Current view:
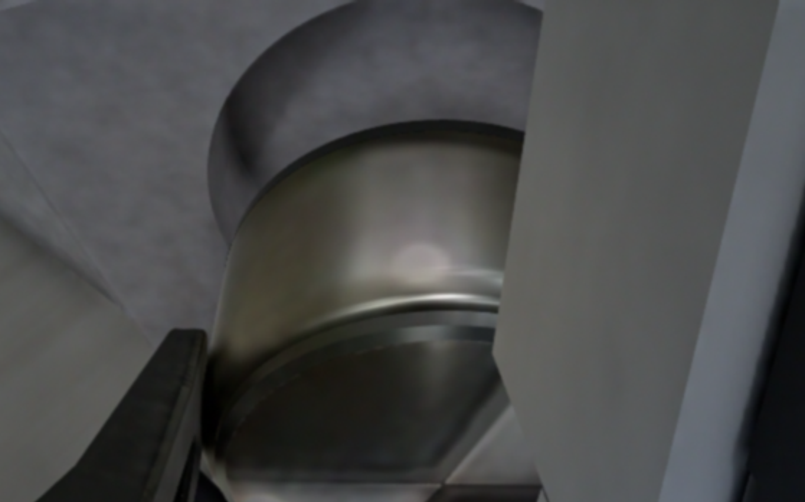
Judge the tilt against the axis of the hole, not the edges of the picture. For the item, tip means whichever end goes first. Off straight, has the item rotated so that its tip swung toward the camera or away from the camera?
Toward the camera
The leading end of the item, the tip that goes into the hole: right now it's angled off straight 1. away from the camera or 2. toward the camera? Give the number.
2
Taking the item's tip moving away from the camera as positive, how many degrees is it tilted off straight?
-2°
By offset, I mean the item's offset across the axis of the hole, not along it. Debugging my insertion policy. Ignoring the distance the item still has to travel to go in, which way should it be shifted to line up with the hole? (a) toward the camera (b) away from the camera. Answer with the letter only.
a
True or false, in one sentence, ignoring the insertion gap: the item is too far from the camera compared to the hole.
True, it is too far from the camera.
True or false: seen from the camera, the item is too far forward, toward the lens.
False
